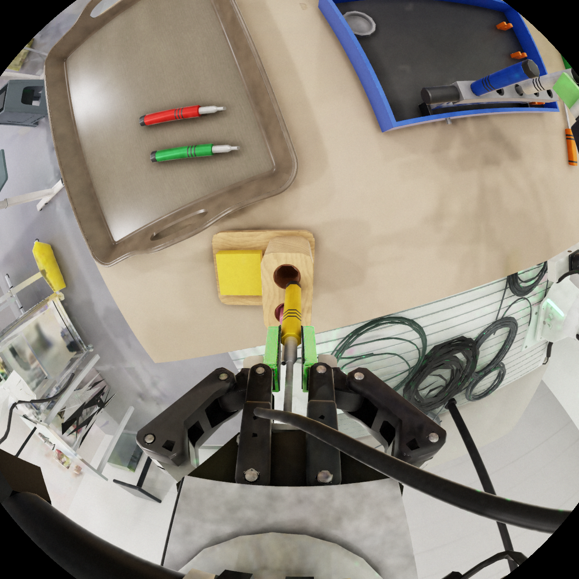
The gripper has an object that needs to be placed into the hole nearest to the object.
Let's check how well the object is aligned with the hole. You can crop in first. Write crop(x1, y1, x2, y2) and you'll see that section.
crop(240, 220, 340, 320)
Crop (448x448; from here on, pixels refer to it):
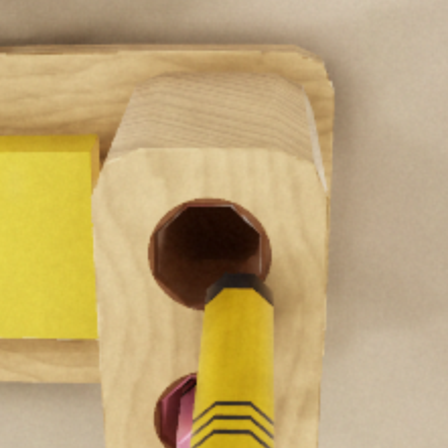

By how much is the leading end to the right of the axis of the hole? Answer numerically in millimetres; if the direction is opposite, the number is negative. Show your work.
Leading end at x=239, y=300, hole at x=209, y=255
Gap along the axis ≈ 2.1 mm
Pushed straight in, it lands at x=239, y=295
Its miss has a component of 32.8 px to the right
Scale that way ≈ 5.05 px/mm
Offset = 32.8 / 5.05 = 6.5 mm
Answer: 6.5

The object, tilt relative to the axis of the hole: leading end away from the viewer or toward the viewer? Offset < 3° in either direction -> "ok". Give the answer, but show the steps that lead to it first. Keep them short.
Leading end at x=239, y=300
30 mm back along its center line: x=236, y=378
If it were straight, that would be at x=237, y=374
The difference has a component of 4.5 px away from the viewer
At about 5.01 px/mm, that's 4.5 / 5.01 = 0.9 mm
Its tail end leans asin(0.9 / 30) = 2° that way, so its leading end points toward the viewer
Answer: ok

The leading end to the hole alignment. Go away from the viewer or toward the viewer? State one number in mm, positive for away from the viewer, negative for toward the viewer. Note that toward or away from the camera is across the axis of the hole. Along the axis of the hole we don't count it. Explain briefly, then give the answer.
Leading end at x=239, y=300, hole at x=209, y=255
Gap along the axis ≈ 2.1 mm
Pushed straight in, it lands at x=239, y=295
Its miss has a component of 37.7 px away from the viewer
Scale that way ≈ 4.6 px/mm
Offset = 37.7 / 4.6 = 8.2 mm
Answer: -8.2
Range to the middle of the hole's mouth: 21.8 cm
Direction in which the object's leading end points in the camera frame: [0.04, -0.47, 0.88]
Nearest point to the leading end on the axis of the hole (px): x=209, y=260
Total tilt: 2°
